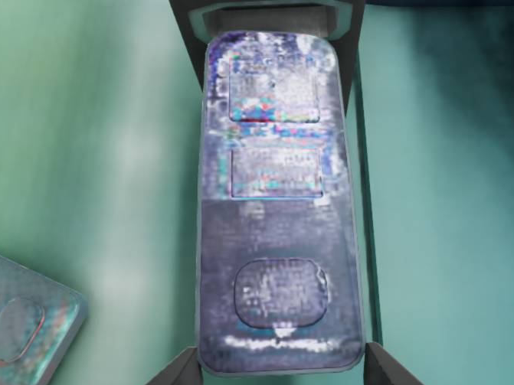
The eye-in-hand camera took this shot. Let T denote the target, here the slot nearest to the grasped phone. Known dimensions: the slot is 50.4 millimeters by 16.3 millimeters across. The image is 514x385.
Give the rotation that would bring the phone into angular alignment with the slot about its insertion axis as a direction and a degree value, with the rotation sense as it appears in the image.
anticlockwise 7 deg
